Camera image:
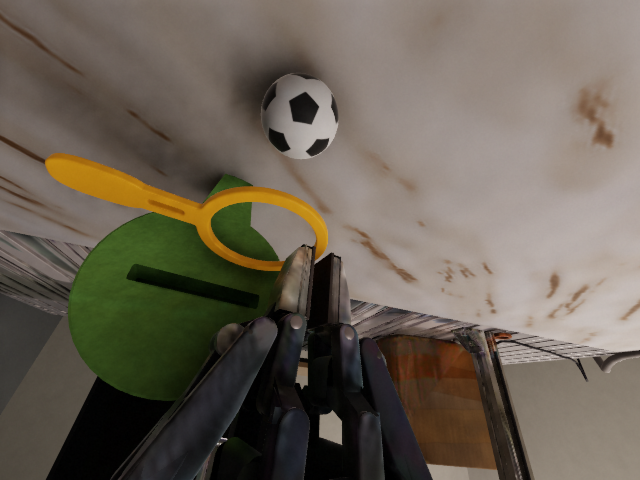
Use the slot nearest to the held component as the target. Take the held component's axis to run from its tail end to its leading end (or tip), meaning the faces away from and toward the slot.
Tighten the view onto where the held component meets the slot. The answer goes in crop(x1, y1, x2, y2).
crop(70, 100, 370, 400)
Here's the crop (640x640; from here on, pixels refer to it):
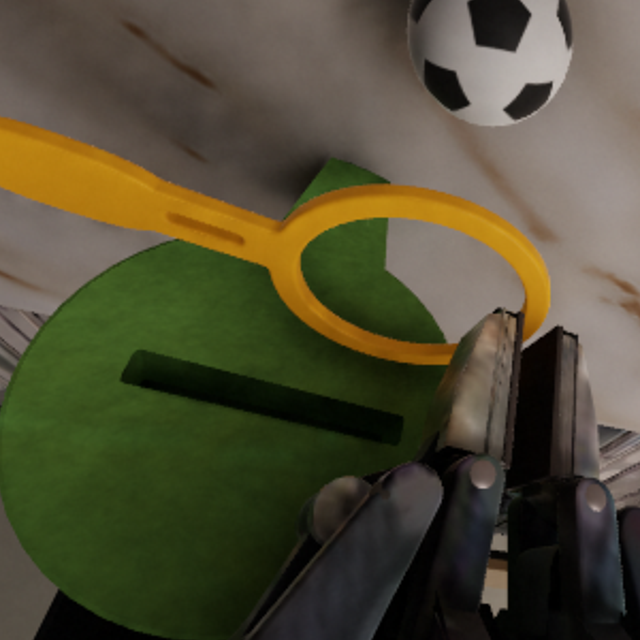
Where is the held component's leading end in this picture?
(375, 351)
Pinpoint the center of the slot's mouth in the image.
(277, 401)
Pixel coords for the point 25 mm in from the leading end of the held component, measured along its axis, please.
(406, 305)
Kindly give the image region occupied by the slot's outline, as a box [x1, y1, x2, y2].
[117, 347, 405, 446]
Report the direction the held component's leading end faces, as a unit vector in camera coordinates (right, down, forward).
[-0.50, 0.50, 0.71]
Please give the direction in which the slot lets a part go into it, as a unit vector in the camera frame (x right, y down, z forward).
[-0.49, 0.43, 0.76]
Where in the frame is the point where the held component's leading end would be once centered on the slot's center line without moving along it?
(278, 397)
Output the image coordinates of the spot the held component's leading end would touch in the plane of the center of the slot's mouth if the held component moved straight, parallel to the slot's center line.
(372, 354)
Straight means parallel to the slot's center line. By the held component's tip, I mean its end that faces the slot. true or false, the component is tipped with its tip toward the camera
true
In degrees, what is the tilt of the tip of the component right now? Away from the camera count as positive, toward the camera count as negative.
-5°
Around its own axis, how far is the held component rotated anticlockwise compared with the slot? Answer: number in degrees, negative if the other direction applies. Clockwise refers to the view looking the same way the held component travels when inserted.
1
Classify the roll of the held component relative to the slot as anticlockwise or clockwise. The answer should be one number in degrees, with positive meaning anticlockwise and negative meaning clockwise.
1
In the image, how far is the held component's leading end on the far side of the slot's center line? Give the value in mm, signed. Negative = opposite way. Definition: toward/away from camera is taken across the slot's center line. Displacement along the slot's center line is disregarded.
22.1
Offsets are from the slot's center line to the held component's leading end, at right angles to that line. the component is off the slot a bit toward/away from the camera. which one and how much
away, 22.1 mm
